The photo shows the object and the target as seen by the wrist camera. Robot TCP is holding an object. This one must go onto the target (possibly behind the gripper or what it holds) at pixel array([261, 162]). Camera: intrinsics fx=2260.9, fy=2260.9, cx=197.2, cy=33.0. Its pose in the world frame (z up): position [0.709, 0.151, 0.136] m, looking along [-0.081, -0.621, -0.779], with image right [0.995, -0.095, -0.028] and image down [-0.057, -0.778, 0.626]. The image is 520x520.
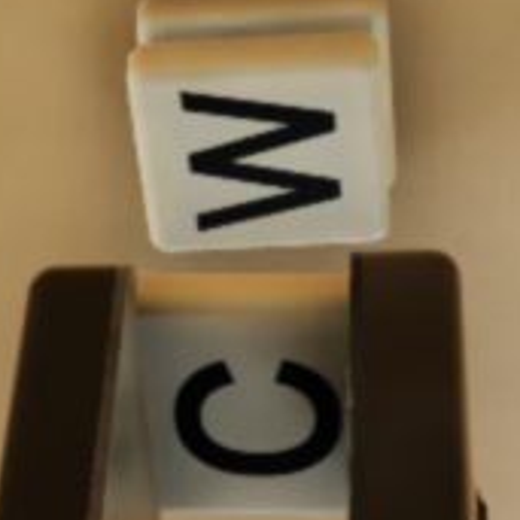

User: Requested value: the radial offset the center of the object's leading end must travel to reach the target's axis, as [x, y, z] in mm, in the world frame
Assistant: [0.4, 4.6, 0.0]

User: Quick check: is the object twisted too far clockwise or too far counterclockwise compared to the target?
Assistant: clockwise

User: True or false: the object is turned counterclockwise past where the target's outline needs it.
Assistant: False

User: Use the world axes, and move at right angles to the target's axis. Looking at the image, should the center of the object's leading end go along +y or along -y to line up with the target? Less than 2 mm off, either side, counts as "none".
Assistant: +y

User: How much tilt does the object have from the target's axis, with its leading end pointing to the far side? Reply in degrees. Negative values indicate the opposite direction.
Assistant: 11

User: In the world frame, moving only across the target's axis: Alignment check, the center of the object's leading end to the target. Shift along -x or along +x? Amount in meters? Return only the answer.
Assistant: +x, 0.0004 m

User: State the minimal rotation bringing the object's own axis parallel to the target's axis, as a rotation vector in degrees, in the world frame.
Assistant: [11, 1, 0]

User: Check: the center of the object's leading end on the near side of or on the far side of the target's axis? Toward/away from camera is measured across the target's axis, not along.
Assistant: Far side

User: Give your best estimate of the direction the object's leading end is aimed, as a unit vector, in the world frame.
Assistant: [0.02, -0.18, -0.98]

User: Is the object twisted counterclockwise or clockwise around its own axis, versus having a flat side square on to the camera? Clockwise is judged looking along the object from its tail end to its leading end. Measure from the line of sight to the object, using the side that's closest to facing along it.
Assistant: Counterclockwise

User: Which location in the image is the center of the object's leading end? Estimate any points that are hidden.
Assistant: (259, 377)

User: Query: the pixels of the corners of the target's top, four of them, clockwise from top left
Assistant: (122, 74), (380, 59), (391, 246), (150, 258)

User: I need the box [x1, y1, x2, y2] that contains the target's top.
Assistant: [122, 59, 391, 258]

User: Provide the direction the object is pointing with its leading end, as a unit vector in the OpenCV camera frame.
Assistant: [0.07, -0.47, 0.88]

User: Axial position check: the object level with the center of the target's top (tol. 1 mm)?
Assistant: No

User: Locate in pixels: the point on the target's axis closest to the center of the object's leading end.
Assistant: (259, 332)

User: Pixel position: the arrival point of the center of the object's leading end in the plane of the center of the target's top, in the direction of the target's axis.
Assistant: (261, 207)
